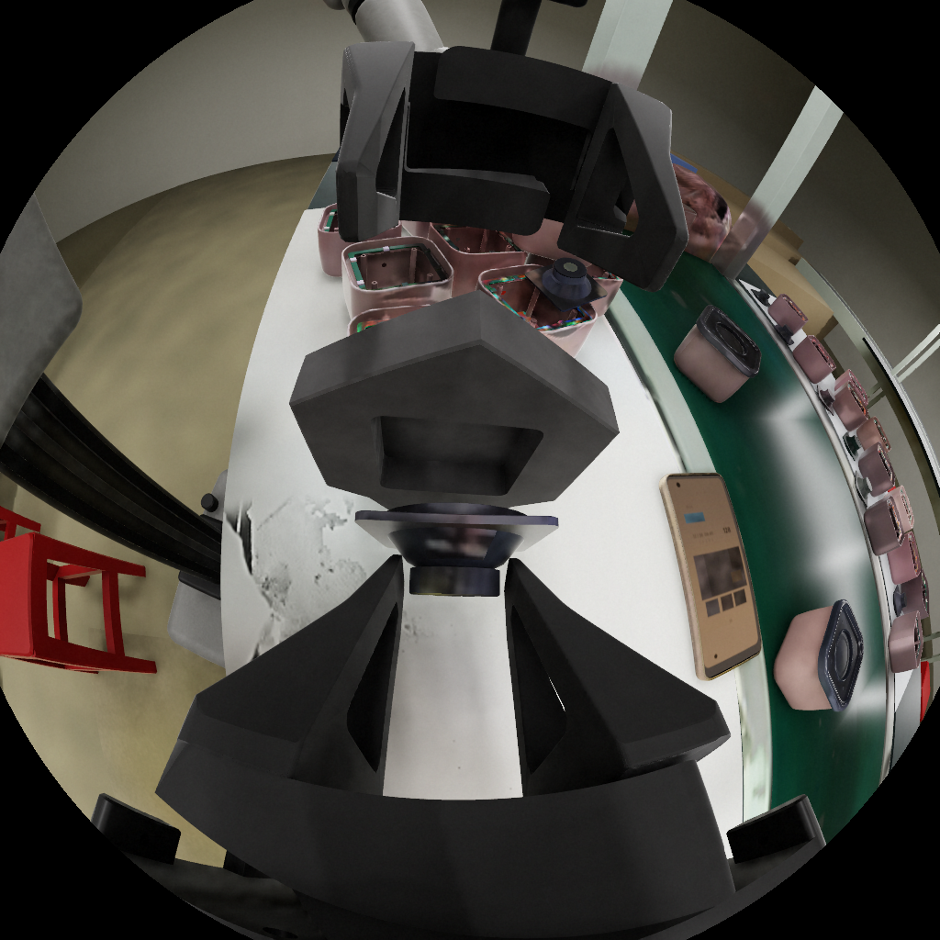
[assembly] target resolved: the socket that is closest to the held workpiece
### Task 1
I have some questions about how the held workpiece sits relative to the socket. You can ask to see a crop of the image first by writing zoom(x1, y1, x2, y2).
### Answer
zoom(270, 270, 680, 680)
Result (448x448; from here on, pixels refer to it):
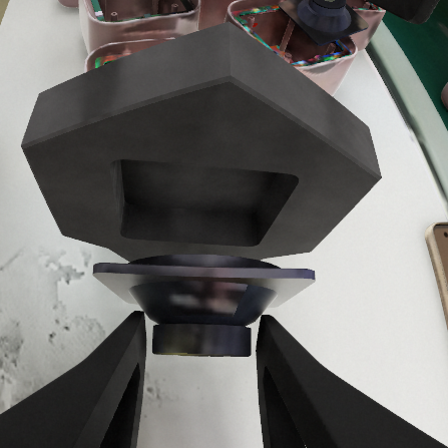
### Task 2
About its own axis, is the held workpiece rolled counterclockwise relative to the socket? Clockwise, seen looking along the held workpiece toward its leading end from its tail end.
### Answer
Yes
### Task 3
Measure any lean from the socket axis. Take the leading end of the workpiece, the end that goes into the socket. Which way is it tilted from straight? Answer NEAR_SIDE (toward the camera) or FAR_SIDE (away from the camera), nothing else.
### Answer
NEAR_SIDE
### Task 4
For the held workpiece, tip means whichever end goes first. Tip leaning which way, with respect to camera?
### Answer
Toward the camera.
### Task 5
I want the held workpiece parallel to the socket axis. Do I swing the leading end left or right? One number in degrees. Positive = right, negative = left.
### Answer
0
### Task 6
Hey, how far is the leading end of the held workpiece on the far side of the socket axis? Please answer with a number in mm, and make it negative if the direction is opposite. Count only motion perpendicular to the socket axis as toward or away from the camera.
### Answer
-5.3
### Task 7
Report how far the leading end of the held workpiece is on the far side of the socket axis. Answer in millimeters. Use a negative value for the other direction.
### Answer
-5.3
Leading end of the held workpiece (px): (203, 271)
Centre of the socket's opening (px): (197, 211)
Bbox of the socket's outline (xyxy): [108, 158, 303, 247]
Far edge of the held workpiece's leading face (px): (202, 285)
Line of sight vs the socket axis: 63 degrees
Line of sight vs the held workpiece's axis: 77 degrees
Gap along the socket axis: 22.4 mm
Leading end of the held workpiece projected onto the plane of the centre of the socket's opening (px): (204, 204)
